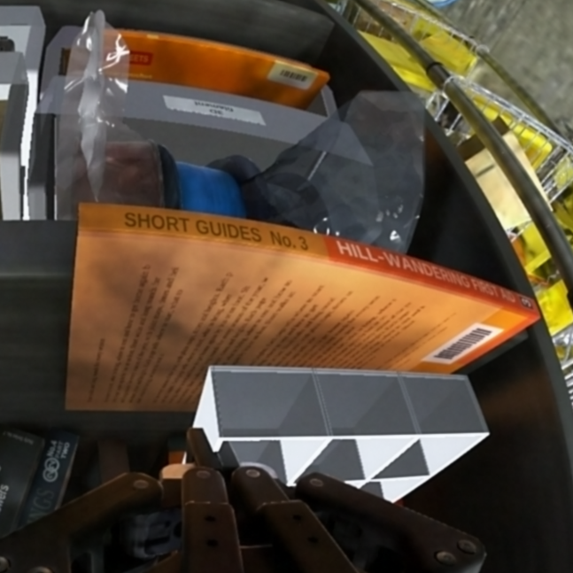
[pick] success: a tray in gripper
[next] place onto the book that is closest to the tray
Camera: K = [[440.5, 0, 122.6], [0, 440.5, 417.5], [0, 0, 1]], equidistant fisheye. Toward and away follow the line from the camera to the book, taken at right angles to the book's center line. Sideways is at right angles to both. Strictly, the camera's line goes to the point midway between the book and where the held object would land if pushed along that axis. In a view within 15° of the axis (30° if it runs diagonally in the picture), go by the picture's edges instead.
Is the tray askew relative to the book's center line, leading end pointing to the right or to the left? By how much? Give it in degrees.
left, 2.3°
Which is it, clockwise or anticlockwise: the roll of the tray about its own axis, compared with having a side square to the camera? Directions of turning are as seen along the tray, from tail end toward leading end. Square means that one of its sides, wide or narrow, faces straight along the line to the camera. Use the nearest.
clockwise
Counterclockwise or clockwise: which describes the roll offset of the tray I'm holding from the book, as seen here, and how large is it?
Counterclockwise, 8.6°.
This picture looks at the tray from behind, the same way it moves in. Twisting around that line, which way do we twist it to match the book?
Clockwise.
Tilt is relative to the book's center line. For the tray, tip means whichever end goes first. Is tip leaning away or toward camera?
away
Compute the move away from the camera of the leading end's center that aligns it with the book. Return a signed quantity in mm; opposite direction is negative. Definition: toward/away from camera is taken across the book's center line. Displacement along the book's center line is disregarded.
-9.4
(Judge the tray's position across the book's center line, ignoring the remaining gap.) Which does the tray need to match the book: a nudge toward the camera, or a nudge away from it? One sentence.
It needs a nudge toward the camera.
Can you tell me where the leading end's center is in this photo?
[317, 425]
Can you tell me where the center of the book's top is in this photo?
[305, 361]
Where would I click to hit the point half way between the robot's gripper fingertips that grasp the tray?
[202, 450]
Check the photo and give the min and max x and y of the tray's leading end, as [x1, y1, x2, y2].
[181, 365, 466, 465]
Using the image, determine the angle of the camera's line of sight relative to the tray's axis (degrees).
65.1°
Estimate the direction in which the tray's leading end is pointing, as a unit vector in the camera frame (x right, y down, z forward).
[0.00, -0.88, 0.48]
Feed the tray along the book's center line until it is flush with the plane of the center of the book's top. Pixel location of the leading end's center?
[306, 369]
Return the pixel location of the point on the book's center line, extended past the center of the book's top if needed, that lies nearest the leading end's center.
[316, 419]
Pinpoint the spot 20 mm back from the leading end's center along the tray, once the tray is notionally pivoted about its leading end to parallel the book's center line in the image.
[323, 468]
